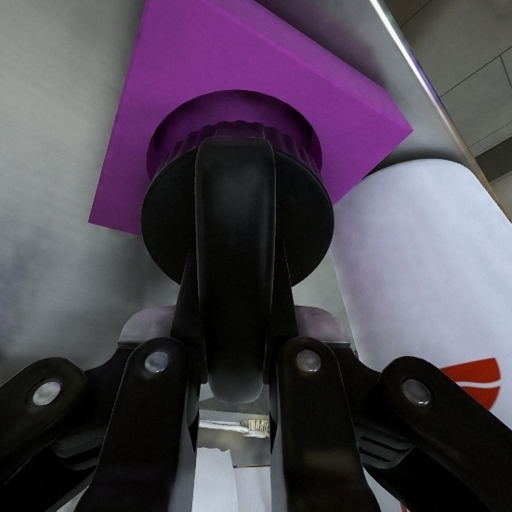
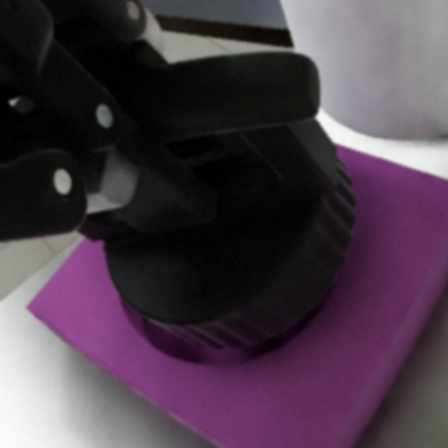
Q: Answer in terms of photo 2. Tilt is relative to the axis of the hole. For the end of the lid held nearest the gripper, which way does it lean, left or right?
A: left
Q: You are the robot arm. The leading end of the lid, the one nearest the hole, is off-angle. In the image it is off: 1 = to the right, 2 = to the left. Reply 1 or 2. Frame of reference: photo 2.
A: 1
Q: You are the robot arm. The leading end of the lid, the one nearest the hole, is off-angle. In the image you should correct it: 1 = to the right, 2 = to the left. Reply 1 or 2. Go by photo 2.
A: 2
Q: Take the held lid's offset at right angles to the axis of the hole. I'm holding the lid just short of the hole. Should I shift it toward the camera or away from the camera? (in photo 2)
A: I should shift it away from the camera.
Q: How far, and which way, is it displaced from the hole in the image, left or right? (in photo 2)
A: 8 mm right
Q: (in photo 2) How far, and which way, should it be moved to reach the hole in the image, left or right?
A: 8 mm left
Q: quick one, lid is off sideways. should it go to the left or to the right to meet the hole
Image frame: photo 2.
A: to the left
